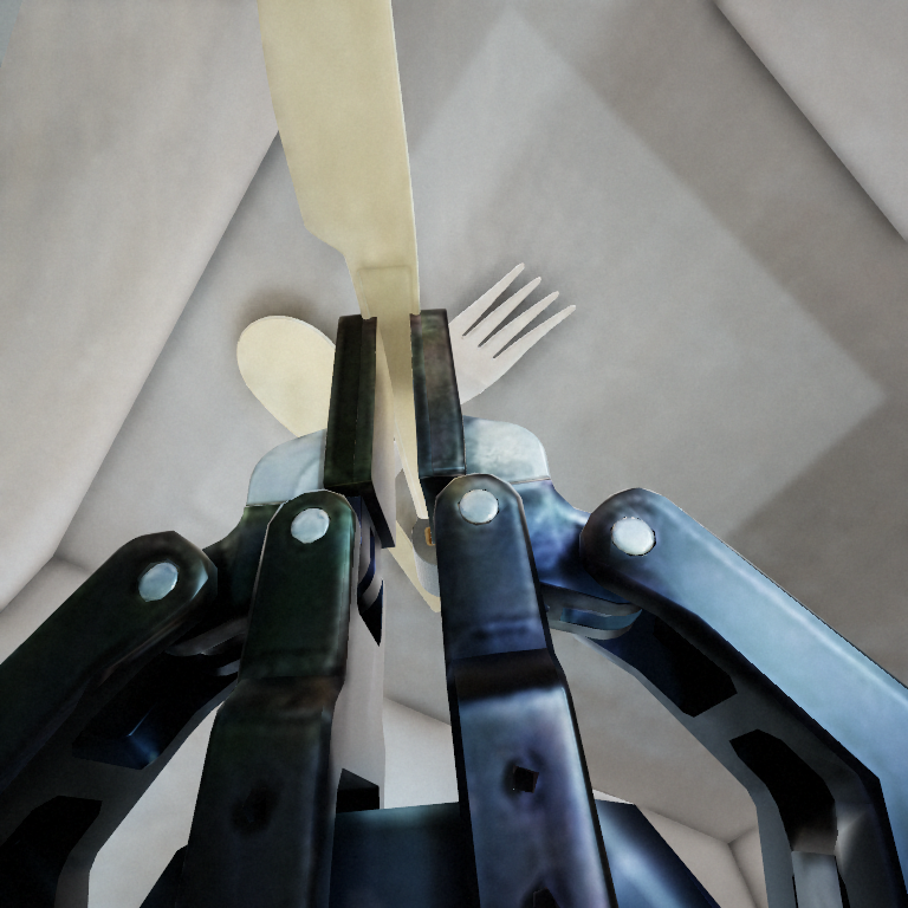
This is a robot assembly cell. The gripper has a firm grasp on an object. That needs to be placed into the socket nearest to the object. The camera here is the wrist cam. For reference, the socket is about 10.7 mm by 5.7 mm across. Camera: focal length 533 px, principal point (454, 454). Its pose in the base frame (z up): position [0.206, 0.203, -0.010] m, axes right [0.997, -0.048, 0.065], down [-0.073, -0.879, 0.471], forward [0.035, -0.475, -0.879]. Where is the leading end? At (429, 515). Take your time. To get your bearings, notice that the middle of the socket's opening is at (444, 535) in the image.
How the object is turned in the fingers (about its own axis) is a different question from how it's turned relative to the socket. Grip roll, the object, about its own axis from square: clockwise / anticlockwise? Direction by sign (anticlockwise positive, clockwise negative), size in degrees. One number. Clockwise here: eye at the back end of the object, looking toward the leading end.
-0.3
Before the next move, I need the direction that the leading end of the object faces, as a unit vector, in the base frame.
[0.03, -0.90, -0.44]
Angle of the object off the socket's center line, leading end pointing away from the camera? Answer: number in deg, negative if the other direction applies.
0.4
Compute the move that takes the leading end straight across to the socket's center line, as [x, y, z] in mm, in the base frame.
[4.0, 0.2, -0.5]
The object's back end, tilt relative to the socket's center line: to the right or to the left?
left
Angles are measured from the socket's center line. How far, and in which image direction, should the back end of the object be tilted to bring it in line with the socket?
2.0° to the right
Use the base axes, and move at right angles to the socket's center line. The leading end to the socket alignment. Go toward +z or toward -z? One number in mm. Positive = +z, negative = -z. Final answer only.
-0.5
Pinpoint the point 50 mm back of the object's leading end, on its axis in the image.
(409, 403)
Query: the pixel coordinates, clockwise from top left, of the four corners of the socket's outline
(427, 528), (460, 525), (462, 542), (427, 544)
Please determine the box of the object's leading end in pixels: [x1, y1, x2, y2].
[417, 510, 441, 520]
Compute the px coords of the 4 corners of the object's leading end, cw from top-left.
(417, 512), (441, 510), (441, 517), (417, 520)
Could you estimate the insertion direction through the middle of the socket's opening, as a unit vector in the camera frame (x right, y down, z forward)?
[0.01, 0.58, 0.81]
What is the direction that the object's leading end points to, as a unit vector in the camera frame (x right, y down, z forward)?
[0.05, 0.57, 0.82]
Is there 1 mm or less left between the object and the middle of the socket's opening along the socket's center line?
no
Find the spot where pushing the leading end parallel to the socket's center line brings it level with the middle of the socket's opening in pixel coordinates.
(431, 537)
